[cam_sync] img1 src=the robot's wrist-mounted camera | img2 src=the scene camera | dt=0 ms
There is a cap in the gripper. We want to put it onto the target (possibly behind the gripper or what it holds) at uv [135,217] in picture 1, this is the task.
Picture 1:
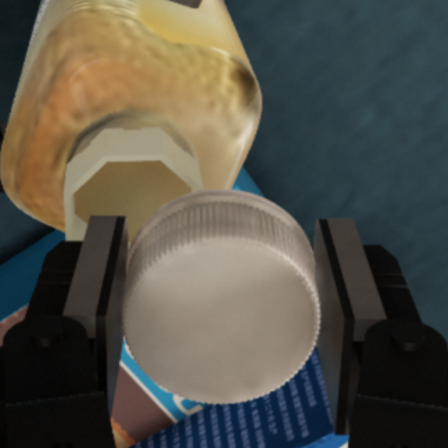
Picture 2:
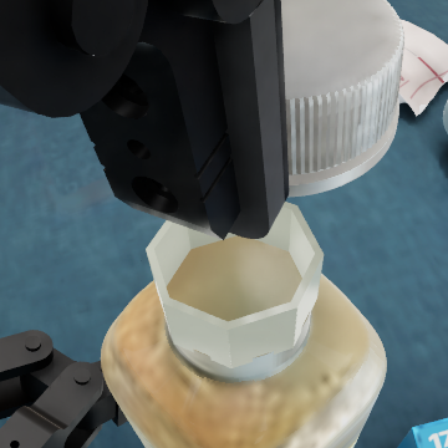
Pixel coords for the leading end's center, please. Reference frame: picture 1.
[220, 273]
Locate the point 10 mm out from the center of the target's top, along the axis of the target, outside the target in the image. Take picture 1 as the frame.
[137, 240]
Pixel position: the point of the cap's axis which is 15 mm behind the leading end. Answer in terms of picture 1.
[221, 316]
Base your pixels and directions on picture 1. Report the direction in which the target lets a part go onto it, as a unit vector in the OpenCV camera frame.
[-0.12, -0.37, 0.92]
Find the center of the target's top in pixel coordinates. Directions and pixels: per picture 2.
[234, 250]
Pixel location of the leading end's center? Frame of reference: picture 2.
[284, 110]
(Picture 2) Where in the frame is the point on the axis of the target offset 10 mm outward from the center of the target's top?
[231, 212]
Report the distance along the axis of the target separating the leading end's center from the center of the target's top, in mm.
20.2 mm
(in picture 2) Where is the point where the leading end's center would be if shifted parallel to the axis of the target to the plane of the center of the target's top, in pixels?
[281, 194]
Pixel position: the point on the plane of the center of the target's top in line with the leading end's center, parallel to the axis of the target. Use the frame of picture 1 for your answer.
[209, 224]
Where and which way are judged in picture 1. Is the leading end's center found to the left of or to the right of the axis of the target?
Right
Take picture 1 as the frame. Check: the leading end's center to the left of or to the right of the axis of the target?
Right
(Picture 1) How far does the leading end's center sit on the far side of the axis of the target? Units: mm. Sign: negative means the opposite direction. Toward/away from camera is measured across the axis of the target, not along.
4.2
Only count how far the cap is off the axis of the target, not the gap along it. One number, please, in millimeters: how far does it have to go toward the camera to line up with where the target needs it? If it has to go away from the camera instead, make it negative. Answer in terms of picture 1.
+4.2 mm
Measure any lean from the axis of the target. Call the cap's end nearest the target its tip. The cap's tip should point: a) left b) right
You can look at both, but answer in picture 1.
a
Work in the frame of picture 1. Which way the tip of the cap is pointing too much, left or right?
It points too much to the right.
